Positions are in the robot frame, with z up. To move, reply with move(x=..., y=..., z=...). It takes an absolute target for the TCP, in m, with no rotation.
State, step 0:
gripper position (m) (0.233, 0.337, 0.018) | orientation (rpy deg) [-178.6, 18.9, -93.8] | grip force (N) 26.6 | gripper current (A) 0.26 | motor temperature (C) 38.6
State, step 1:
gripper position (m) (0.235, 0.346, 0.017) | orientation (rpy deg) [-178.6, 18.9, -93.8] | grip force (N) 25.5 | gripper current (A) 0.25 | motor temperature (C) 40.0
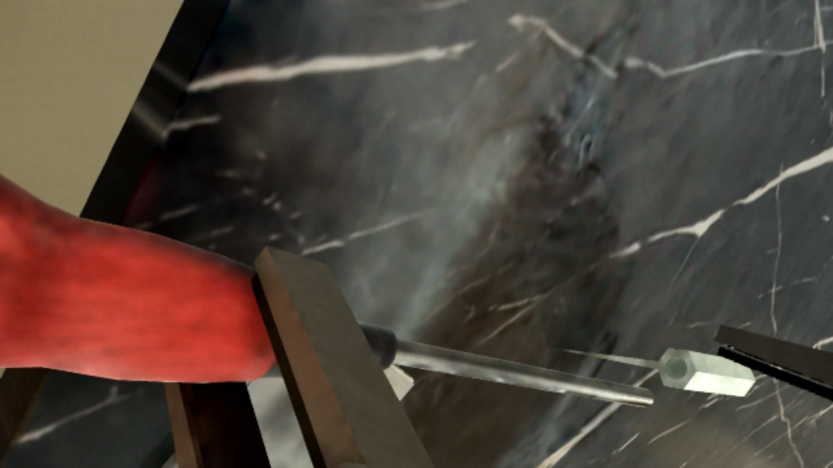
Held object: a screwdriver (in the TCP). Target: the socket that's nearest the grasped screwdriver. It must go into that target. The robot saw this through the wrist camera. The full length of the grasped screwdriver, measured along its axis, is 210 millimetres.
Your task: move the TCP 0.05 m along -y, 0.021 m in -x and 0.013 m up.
move(x=0.214, y=0.296, z=0.030)

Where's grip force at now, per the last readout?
25.5 N
